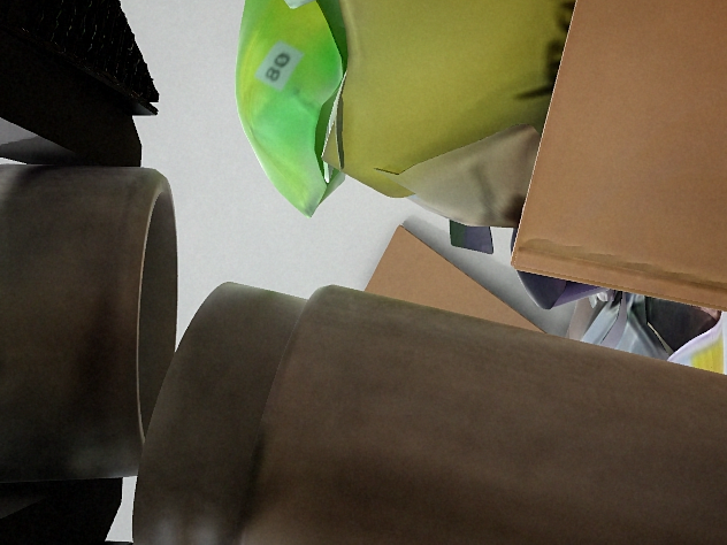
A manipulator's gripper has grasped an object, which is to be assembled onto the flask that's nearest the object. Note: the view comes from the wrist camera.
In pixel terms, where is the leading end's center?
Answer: (160, 318)

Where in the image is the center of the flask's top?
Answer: (195, 418)

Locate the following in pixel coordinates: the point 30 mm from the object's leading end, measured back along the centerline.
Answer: (2, 318)

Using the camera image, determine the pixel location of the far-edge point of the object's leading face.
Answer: (177, 334)

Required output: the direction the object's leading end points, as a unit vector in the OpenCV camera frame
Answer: [0.98, 0.02, 0.19]

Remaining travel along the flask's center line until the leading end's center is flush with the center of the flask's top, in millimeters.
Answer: 15 mm

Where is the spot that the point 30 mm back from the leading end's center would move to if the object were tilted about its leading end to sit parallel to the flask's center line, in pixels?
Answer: (21, 286)

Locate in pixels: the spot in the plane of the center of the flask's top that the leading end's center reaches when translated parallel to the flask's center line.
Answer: (228, 333)

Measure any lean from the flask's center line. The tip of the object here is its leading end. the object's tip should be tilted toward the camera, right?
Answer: yes

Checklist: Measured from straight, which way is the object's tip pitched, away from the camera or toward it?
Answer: The tip is pitched 11° away from the camera.

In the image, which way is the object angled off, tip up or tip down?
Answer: Tip up

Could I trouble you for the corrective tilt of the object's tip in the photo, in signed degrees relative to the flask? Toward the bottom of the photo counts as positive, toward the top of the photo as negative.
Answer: +14°

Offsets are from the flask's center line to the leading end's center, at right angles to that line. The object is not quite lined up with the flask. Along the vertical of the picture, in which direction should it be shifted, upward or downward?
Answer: Downward

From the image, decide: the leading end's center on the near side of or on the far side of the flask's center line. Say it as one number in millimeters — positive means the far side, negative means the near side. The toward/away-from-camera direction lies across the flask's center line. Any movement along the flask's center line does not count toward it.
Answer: 7
